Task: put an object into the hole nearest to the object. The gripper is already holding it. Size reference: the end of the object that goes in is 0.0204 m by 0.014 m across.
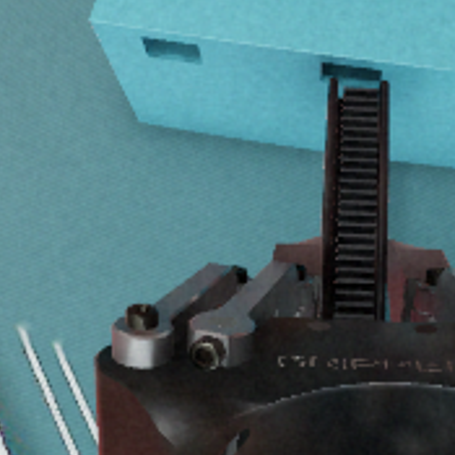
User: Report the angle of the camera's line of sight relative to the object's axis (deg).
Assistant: 63 deg

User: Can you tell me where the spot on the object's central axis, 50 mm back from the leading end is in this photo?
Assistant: [353, 227]

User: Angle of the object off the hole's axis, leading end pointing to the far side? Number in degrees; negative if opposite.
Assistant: 0

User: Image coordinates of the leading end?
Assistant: [358, 86]

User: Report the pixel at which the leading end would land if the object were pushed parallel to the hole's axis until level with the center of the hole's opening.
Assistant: [359, 76]

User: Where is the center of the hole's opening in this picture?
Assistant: [350, 76]

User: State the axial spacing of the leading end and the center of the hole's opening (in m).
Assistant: 0.0040 m

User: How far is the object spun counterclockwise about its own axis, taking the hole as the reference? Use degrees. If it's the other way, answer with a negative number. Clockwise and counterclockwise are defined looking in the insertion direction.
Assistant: -1

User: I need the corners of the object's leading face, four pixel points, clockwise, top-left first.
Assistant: [329, 76], [390, 79], [385, 97], [327, 94]

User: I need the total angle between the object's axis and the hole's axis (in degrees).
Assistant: 6 deg
